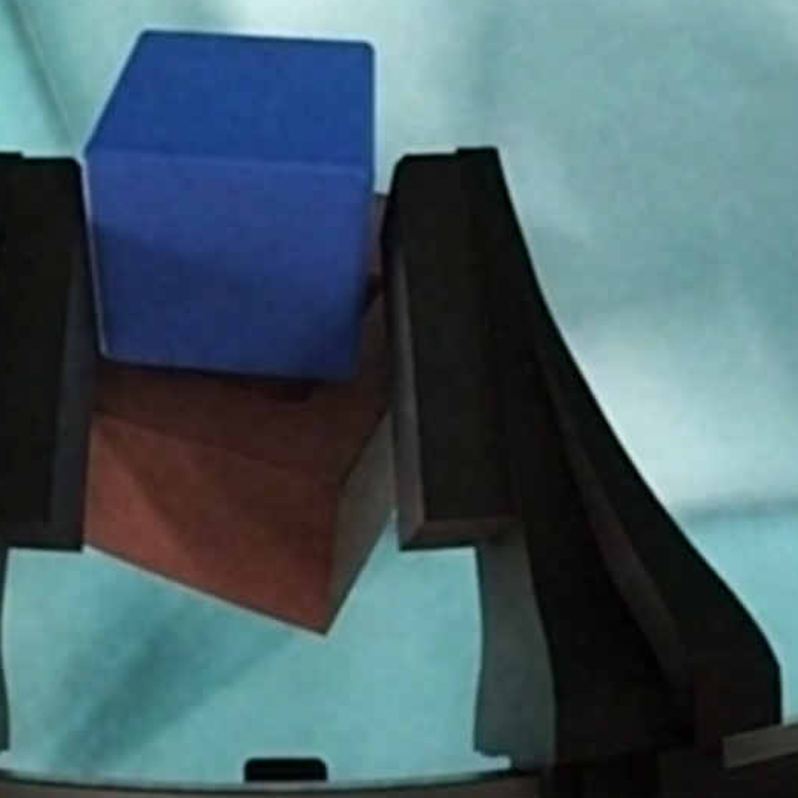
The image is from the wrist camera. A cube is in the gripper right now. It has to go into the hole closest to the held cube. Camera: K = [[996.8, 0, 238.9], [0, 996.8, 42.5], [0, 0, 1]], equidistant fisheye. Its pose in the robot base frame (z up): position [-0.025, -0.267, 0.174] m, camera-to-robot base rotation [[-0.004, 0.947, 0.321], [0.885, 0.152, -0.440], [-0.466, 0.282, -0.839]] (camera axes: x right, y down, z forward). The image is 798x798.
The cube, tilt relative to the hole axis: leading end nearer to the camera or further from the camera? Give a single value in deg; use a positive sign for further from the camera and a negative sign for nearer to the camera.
8
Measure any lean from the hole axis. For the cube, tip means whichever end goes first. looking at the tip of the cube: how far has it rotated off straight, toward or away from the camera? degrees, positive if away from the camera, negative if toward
+8°
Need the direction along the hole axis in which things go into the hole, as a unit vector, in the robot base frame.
[1.00, 0.00, 0.00]
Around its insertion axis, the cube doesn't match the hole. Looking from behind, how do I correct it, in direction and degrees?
Clockwise by 19°
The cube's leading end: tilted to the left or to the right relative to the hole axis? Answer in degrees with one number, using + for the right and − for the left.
0
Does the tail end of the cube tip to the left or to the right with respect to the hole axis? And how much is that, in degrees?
0 deg
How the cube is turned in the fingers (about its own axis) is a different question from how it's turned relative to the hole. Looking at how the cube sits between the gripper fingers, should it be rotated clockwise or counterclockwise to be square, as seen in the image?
Counterclockwise
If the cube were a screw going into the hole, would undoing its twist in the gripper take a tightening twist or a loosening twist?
It would take a loosening twist of 6 degrees.
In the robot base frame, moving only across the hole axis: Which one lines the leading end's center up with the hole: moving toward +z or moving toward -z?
-z
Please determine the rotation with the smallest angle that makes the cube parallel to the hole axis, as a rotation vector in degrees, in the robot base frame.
[0, -7, 3]
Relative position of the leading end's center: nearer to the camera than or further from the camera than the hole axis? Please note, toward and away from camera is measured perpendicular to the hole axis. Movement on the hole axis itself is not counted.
Nearer
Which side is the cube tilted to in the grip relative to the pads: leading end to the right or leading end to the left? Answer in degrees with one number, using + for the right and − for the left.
-1
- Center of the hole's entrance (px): [240, 307]
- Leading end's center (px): [241, 293]
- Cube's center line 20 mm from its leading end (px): [241, 179]
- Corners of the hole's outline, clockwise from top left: [75, 334], [193, 229], [390, 277], [302, 406]
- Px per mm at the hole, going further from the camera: 3.5
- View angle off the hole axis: 56 deg
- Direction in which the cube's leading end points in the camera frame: [0.00, 0.90, 0.44]
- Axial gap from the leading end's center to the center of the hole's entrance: 0.0094 m
